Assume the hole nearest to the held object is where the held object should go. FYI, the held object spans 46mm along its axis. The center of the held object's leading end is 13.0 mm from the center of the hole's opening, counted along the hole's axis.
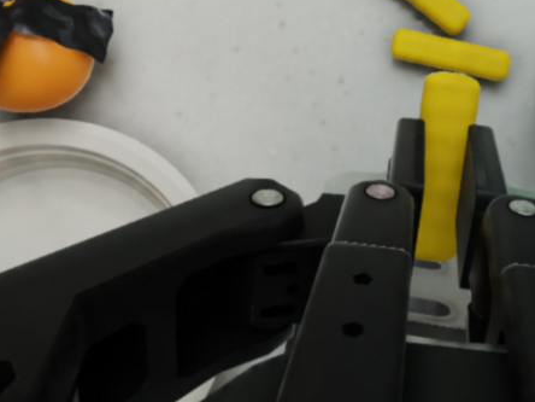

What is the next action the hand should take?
Tilt the held object's back end 3.7° to the far side, pivoting on its leading end. Shift the held object 3.8 mm to the far side. Then slide it straight in.
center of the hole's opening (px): [419, 305]
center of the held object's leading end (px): [428, 258]
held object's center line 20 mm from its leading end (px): [439, 178]
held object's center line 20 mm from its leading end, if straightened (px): [442, 177]
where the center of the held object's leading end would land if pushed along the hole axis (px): [419, 310]
